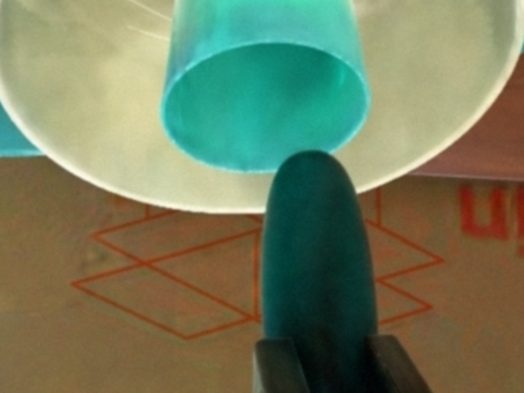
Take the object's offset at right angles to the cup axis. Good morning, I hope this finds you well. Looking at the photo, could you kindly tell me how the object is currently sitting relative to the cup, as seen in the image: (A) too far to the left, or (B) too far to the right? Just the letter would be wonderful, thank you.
B
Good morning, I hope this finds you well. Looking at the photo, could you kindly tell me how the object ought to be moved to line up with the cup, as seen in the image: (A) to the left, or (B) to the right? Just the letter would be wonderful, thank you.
A
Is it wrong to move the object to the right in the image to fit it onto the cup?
Yes
